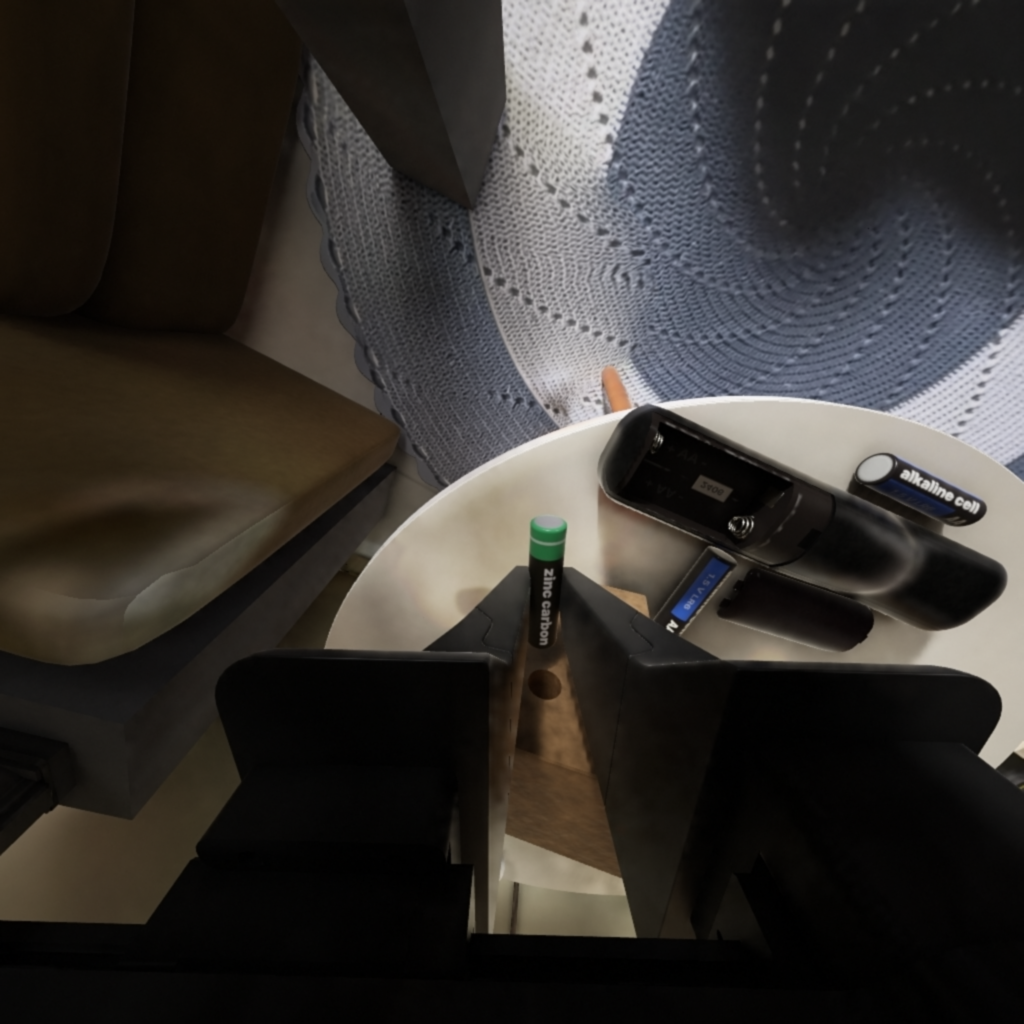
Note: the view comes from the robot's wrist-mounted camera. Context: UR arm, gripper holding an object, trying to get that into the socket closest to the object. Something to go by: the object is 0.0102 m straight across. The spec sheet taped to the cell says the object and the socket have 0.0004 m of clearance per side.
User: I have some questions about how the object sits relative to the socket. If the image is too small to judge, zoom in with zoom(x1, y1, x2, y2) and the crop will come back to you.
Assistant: zoom(460, 520, 670, 730)
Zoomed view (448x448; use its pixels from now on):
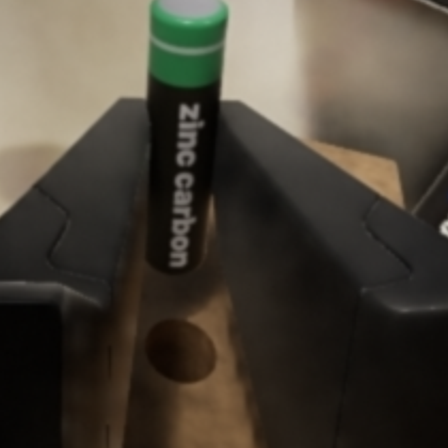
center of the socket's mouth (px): (180, 349)
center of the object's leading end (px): (172, 256)
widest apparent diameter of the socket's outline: 75 px
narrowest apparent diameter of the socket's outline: 61 px
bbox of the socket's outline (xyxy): [144, 319, 216, 383]
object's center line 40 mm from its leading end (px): (187, 32)
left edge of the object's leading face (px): (140, 250)
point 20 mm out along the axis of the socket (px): (204, 252)
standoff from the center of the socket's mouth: 10.6 mm
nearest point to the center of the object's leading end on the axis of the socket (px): (192, 300)
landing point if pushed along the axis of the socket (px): (161, 305)
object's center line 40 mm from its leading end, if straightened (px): (220, 34)
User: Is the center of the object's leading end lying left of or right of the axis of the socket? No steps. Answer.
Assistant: left
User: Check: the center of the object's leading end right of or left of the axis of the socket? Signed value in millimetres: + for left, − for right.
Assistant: 4.4
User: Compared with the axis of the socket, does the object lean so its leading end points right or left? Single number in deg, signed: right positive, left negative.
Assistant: 6
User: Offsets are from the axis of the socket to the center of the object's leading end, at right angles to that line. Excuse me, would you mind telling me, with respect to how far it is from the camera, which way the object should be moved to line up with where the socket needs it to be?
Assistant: Nearer the camera
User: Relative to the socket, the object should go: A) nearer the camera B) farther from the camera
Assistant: A
